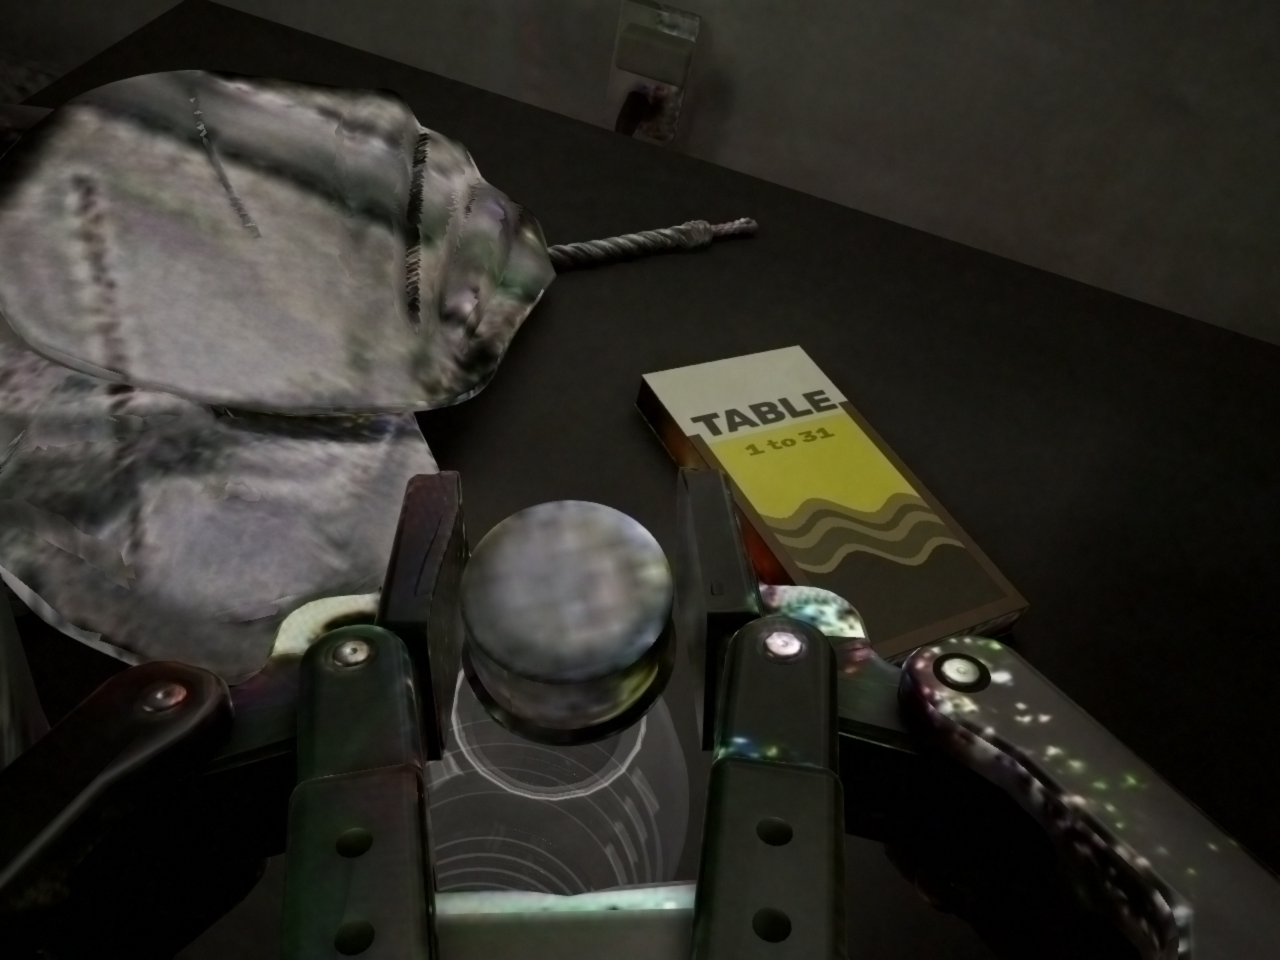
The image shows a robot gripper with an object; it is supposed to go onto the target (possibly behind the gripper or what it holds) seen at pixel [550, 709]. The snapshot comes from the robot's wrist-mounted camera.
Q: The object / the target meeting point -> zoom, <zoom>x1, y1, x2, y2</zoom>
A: <zoom>390, 490, 860, 960</zoom>
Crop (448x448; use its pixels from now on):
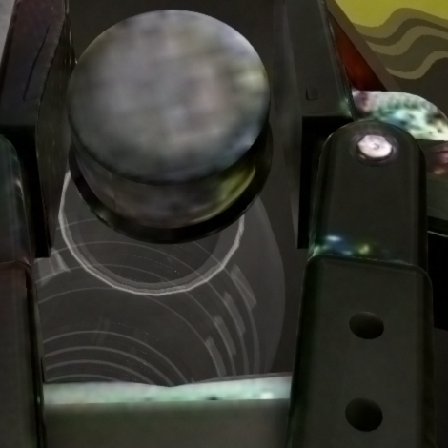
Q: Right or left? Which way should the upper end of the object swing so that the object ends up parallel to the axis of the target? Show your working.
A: Lower end at (171, 149)
10 mm back along its center line: (169, 118)
If it were straight, that would be at (180, 110)
The difference has a component of 9.5 px left
At about 6.63 px/mm, that's 9.5 / 6.63 = 1.4 mm
Its upper end leans asin(1.4 / 10) = 8° that way, so its lower end points right
Final answer: Right
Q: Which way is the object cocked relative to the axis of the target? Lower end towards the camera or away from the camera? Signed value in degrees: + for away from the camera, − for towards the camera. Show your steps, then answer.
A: Lower end at (171, 149)
10 mm back along its center line: (169, 118)
If it were straight, that would be at (180, 110)
The difference has a component of 9.4 px towards the camera
At about 5.19 px/mm, that's 9.4 / 5.19 = 1.8 mm
Its upper end leans asin(1.8 / 10) = 10° that way, so its lower end points away from the camera
Final answer: +10
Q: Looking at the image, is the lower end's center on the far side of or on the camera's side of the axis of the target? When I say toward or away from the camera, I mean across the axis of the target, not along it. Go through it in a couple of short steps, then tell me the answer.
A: Lower end at (171, 149), target at (152, 209)
Gap along the axis ≈ 22.6 mm
Pushed straight on, it lands at (152, 226)
Its miss has a component of 17.3 px towards the camera
Scale that way ≈ 4.91 px/mm
Offset = 17.3 / 4.91 = 3.5 mm
Final answer: Camera's side
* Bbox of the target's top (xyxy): [47, 125, 254, 305]
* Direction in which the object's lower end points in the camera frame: [-0.02, 0.59, 0.80]
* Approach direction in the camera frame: [-0.19, 0.70, 0.69]
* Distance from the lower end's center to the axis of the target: 3.6 mm
